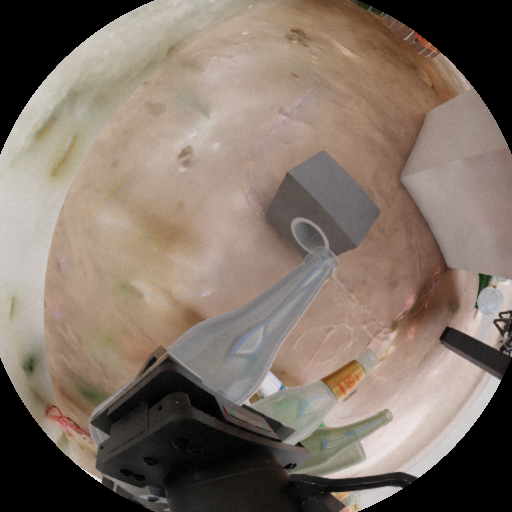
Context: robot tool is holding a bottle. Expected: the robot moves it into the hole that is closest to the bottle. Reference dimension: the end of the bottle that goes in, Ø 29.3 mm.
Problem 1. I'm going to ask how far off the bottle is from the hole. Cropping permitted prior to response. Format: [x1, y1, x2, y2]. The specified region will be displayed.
[210, 190, 390, 370]
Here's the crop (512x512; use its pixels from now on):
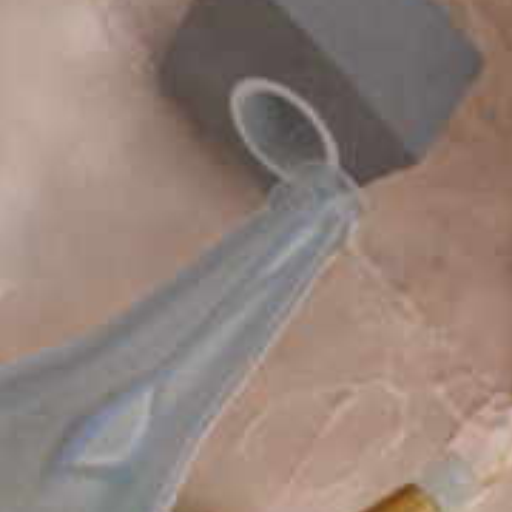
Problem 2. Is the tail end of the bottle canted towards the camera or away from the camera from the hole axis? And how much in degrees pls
0 deg
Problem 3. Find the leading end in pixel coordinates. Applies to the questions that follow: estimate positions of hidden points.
(333, 190)
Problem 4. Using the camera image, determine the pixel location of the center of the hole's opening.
(282, 136)
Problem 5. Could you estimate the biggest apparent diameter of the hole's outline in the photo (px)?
110 px
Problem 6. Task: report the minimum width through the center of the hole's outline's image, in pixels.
58 px
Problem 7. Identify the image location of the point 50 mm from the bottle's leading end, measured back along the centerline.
(231, 301)
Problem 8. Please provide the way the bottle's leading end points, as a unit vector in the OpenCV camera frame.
[0.72, -0.63, 0.29]
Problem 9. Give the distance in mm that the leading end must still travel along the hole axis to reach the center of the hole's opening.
0 mm
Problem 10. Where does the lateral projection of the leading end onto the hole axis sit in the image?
(282, 136)
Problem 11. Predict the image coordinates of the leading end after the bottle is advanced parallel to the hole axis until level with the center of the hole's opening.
(334, 190)
